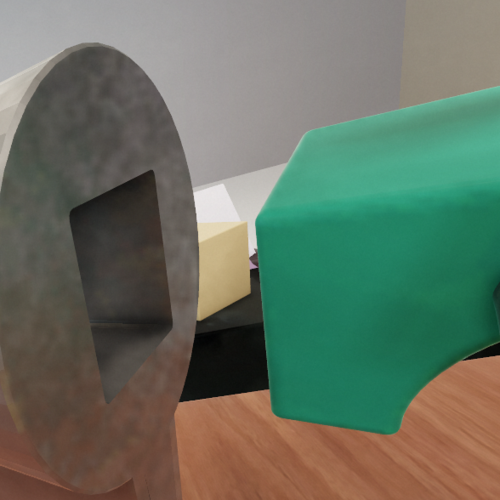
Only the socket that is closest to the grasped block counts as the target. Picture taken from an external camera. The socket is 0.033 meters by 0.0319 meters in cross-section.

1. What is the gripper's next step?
Turn the grasped block 10° clockwise, as seen from its back end. Then slide it straight in.

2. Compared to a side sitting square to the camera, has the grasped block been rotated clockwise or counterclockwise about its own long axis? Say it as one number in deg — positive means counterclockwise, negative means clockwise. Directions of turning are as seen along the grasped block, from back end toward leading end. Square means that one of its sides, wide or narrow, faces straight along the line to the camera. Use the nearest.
29
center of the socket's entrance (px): x=131, y=281
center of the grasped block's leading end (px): x=286, y=272
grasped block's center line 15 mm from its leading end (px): x=452, y=265
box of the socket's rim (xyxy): [67, 167, 173, 407]
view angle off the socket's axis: 66°
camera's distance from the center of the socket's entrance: 8.1 cm
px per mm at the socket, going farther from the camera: 2.5
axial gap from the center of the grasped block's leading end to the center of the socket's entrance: 21.9 mm
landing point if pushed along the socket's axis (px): x=131, y=280
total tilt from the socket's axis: 1°
